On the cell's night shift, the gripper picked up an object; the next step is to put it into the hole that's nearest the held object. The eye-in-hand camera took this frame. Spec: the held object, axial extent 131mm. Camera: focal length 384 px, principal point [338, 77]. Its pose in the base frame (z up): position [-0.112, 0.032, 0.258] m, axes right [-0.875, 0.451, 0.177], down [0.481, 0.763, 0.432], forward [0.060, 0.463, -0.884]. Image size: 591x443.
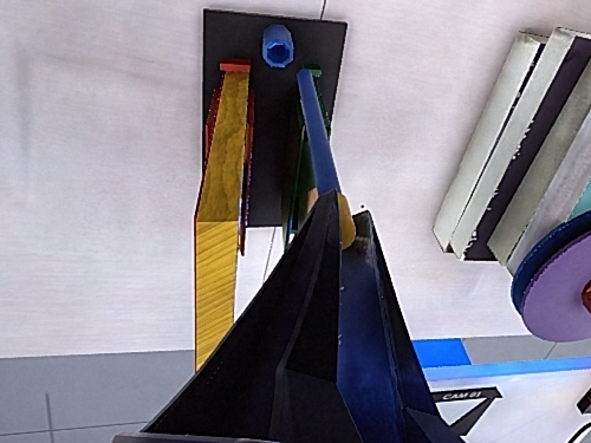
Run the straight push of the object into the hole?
No. Move the object 13.4 mm left and 15.8 mm to the near side. Then slide it straight in.
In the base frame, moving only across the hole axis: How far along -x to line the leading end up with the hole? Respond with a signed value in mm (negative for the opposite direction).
-6.7
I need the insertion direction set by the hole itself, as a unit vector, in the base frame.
[0.00, 0.00, -1.00]
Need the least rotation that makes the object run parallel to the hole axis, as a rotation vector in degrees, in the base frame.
[1, -1, 0]
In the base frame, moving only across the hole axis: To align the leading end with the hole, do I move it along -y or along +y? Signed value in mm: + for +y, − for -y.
-19.6
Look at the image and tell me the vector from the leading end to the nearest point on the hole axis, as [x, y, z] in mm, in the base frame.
[6.7, -19.6, 0.0]
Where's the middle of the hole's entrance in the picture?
[278, 53]
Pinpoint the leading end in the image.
[303, 73]
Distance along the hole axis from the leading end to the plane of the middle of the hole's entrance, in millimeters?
1.3 mm
